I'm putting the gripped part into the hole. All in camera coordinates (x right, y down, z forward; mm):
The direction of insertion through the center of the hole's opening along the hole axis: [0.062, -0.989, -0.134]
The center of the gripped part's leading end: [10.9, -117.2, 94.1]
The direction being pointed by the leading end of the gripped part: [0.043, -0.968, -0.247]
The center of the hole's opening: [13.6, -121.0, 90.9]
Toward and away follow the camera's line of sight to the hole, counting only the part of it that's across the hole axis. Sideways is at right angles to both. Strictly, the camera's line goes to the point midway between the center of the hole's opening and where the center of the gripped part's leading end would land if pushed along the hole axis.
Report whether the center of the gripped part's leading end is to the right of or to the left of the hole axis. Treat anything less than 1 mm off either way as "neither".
Left
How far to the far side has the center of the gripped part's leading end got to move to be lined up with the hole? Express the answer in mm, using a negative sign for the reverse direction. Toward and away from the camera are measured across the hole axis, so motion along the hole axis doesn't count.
-2.6
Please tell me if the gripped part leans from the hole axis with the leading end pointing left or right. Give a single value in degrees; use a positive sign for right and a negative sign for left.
-1
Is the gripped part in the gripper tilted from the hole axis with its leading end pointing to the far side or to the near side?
Near side
